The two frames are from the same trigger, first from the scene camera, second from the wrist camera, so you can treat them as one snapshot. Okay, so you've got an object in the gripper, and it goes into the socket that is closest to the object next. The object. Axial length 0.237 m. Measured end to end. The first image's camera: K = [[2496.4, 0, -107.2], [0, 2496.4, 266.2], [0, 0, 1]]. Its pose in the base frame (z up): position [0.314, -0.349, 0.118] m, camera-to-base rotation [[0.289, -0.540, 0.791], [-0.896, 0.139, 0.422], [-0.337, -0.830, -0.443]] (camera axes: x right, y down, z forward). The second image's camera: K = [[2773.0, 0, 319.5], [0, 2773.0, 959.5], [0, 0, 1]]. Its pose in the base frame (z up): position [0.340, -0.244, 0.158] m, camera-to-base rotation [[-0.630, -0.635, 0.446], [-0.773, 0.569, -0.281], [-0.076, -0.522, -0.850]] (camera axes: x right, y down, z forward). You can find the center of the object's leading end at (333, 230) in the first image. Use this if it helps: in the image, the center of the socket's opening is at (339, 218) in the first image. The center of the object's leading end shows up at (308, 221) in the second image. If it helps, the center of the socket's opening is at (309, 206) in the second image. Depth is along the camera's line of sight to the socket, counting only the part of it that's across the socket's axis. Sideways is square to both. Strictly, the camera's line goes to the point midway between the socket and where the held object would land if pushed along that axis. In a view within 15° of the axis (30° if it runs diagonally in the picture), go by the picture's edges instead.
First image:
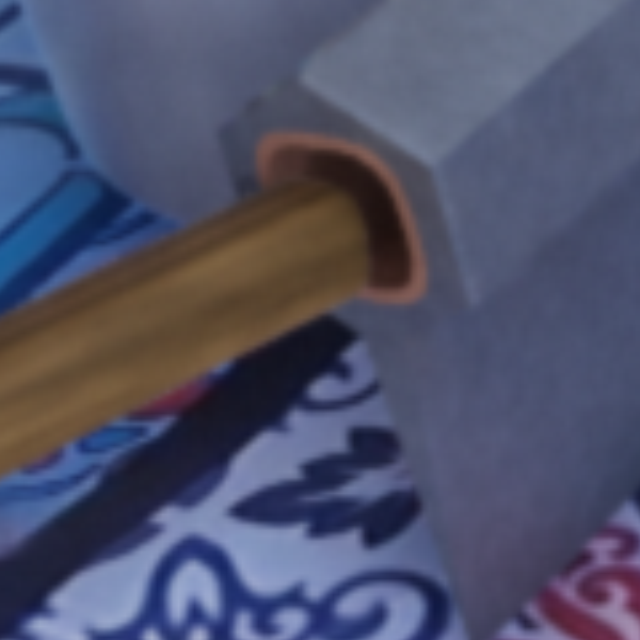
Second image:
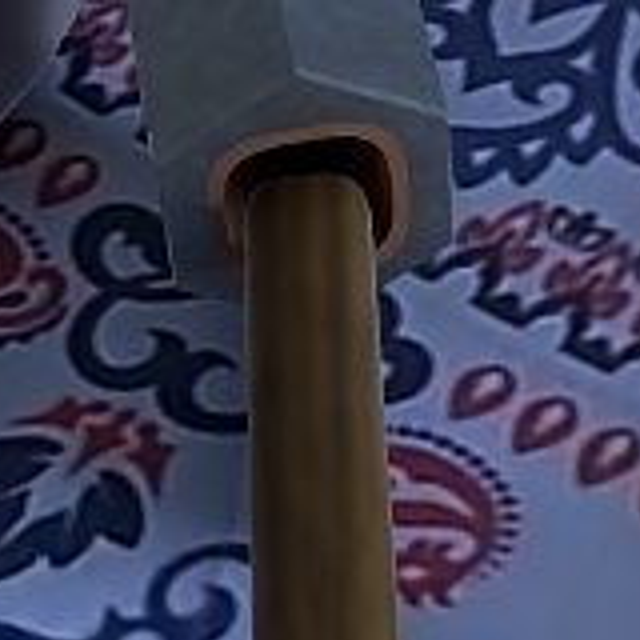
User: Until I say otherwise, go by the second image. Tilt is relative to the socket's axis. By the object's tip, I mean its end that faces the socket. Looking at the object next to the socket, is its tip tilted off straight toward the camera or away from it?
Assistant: Its tip is tilted off away from the camera.

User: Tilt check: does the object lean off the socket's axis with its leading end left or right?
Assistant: Right

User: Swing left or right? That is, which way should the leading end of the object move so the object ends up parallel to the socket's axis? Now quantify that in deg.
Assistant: Left, 6°

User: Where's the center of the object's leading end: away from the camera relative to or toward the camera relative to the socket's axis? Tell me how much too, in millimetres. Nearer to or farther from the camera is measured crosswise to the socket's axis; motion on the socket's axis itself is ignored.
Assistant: Away, 0.5 mm

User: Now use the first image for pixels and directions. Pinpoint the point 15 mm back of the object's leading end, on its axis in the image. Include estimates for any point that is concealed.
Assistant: (134, 329)

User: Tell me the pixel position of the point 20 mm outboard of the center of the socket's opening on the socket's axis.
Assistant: (111, 412)

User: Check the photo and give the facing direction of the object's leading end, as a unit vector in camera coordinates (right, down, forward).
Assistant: [0.81, -0.37, 0.45]

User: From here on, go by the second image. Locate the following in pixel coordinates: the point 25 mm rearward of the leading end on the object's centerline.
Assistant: (320, 506)

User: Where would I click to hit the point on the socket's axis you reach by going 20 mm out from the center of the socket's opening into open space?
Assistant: (367, 469)

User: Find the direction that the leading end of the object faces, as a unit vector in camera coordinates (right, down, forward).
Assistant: [-0.03, -0.75, 0.66]

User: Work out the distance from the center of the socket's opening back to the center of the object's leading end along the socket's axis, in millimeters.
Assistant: 0.6 mm

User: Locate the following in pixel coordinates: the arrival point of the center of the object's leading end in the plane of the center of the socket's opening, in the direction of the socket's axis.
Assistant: (306, 214)

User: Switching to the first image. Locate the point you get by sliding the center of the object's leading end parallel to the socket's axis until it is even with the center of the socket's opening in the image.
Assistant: (339, 225)
